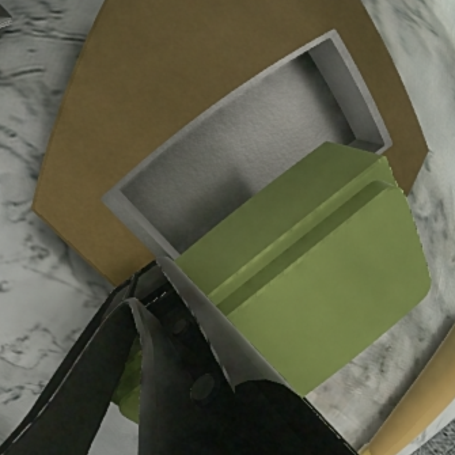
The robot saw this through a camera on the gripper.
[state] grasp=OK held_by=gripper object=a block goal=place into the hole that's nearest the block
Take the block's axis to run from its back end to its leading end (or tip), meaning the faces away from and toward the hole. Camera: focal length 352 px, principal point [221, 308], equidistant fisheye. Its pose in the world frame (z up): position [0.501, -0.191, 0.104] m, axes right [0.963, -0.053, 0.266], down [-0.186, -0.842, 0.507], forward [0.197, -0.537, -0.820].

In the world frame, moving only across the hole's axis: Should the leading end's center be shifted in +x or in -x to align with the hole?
+x

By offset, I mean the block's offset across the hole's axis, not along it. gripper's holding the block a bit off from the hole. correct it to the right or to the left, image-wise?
to the right

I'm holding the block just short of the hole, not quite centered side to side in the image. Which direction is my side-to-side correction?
Rightward.

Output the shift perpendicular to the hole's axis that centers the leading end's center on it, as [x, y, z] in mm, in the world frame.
[9.8, 24.5, 0.0]

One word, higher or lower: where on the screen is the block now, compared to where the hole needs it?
lower

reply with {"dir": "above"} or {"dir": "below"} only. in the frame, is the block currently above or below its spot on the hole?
{"dir": "below"}

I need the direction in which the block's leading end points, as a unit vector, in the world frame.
[0.00, 0.01, -1.00]

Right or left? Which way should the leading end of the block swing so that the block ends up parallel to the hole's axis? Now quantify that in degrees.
0°

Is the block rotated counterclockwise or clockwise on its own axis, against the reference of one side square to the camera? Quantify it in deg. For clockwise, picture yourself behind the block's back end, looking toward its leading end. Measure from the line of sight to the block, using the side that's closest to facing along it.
Counterclockwise, 3°

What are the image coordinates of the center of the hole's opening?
[266, 160]

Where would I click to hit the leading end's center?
[249, 283]

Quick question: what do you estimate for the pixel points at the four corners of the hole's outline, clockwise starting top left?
[112, 195], [330, 37], [385, 145], [202, 289]

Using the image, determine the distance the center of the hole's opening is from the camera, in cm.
8.6 cm

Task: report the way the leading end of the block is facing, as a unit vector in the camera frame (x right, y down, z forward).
[-0.27, -0.51, 0.81]

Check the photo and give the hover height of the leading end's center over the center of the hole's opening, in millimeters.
14 mm

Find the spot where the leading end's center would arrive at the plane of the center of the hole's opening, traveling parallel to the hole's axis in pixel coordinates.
[230, 259]
